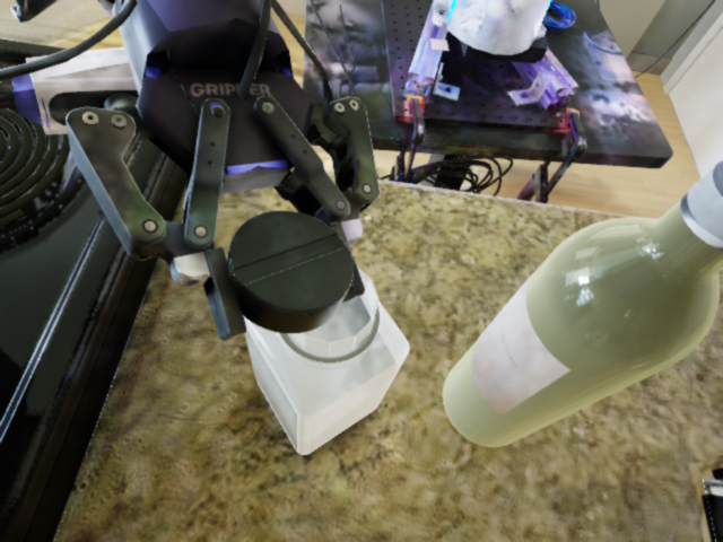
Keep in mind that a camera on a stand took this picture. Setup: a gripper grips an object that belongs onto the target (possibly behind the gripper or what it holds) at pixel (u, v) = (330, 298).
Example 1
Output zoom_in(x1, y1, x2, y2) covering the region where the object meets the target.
zoom_in(100, 140, 470, 510)
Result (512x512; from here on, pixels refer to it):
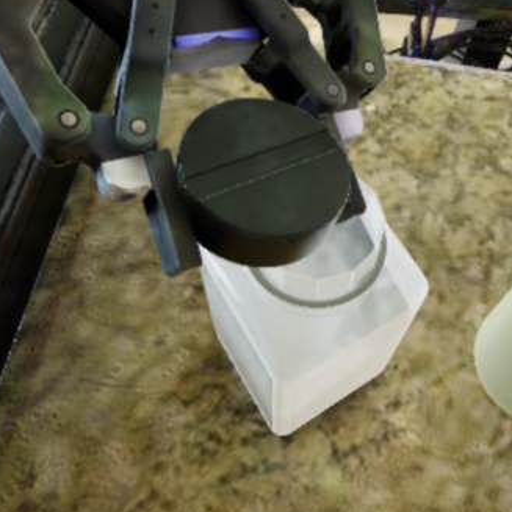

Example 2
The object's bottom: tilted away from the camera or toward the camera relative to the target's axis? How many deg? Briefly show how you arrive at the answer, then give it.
Bottom at (256, 195)
10 mm back along its center line: (262, 178)
If it were straight, that would be at (256, 180)
The difference has a component of 2.9 px away from the camera
At about 2.65 px/mm, that's 2.9 / 2.65 = 1.1 mm
Its upper end leans asin(1.1 / 10) = 6° that way, so its bottom points toward the camera
Final answer: 6° toward

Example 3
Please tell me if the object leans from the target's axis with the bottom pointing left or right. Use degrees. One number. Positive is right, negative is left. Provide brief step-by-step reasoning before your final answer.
Bottom at (256, 195)
10 mm back along its center line: (262, 178)
If it were straight, that would be at (256, 180)
The difference has a component of 6.5 px right
At about 3.12 px/mm, that's 6.5 / 3.12 = 2.1 mm
Its upper end leans asin(2.1 / 10) = 12° that way, so its bottom points left
Final answer: -12

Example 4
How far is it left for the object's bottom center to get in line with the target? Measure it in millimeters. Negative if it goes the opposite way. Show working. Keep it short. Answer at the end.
Bottom at (256, 195), target at (318, 219)
Gap along the axis ≈ 15.9 mm
Pushed straight on, it lands at (257, 217)
Its miss has a component of 61.2 px left
Scale that way ≈ 2.8 px/mm
Offset = 61.2 / 2.8 = 21.9 mm
Final answer: -21.9

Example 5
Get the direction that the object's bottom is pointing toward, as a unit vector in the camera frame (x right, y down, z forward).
[-0.32, 0.58, 0.75]

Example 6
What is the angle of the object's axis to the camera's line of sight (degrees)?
37

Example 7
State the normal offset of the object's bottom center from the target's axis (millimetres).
21.9
